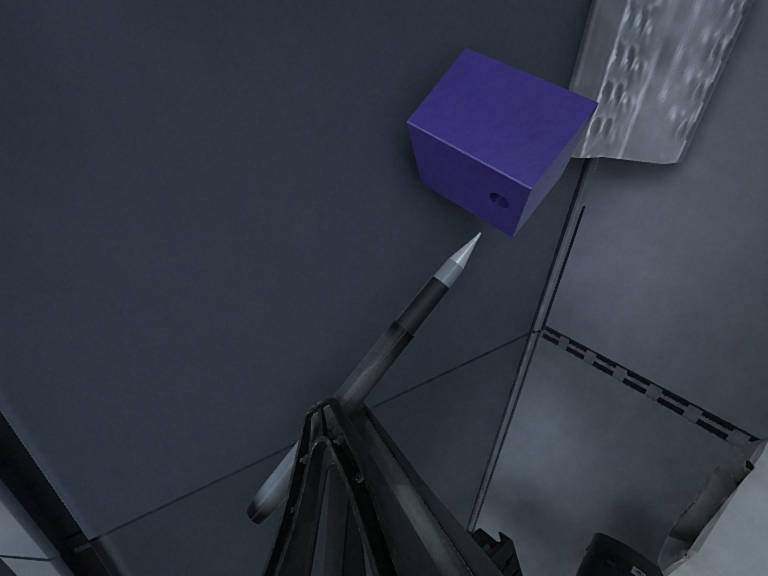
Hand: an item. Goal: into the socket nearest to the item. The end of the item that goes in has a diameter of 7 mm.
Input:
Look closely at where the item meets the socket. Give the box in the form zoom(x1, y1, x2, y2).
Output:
zoom(390, 160, 540, 310)
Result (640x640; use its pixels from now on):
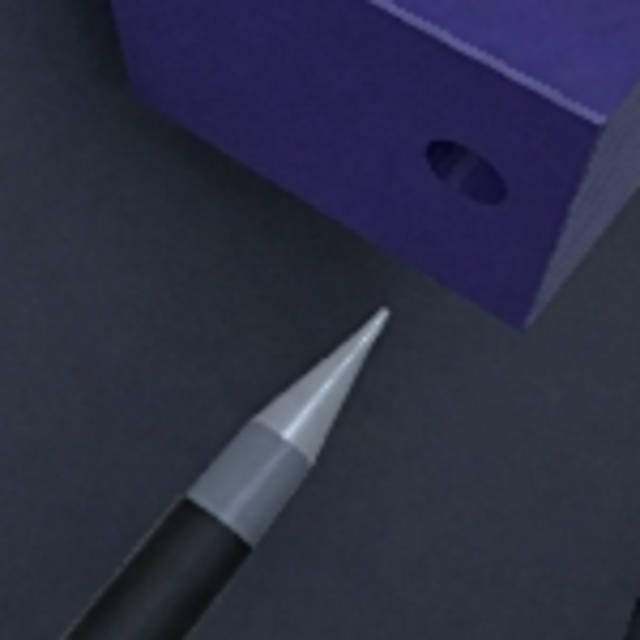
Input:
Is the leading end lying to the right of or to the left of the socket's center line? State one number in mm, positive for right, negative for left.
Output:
2.0
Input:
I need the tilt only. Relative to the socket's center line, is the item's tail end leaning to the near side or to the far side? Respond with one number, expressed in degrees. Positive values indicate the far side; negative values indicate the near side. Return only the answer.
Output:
2
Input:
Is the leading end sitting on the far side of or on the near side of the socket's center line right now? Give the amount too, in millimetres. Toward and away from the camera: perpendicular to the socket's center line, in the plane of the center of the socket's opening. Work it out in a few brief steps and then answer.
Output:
Leading end at (386, 311), socket at (465, 172)
Gap along the axis ≈ 17.2 mm
Pushed straight in, it lands at (504, 160)
Its miss has a component of 32.9 px to the near side
Scale that way ≈ 5.14 px/mm
Offset = 32.9 / 5.14 = 6.4 mm
Final answer: 6.4 mm to the near side
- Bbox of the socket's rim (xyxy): [424, 139, 508, 205]
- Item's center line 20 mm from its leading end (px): (245, 488)
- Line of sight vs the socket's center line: 65 degrees
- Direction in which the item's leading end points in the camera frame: [0.62, -0.78, -0.01]
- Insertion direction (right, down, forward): [0.62, -0.78, 0.03]
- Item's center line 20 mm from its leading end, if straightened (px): (247, 488)
